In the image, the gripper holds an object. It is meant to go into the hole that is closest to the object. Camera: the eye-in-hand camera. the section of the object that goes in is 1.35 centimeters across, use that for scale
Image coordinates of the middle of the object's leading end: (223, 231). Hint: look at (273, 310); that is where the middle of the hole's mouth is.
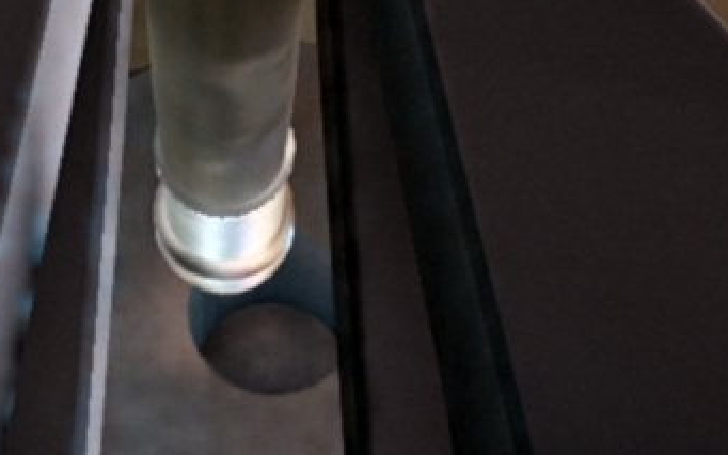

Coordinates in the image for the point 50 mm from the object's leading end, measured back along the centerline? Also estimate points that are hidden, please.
(223, 82)

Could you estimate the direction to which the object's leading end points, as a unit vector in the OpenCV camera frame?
[0.01, 0.37, 0.93]

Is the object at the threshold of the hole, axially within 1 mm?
no

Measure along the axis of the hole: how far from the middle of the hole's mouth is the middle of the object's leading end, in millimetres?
7.7 mm

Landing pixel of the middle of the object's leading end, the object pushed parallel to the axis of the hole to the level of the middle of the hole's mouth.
(224, 256)

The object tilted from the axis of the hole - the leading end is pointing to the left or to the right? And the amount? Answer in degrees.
left, 1°

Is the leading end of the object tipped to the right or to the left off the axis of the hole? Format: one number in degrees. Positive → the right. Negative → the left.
-1

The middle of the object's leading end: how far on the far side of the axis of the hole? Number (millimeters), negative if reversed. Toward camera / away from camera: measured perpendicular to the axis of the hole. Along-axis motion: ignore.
5.7

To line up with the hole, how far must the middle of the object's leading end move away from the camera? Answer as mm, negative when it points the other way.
-5.7

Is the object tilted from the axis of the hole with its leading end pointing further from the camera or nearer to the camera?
further

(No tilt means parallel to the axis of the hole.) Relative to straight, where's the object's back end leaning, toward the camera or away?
It's leaning toward the camera.
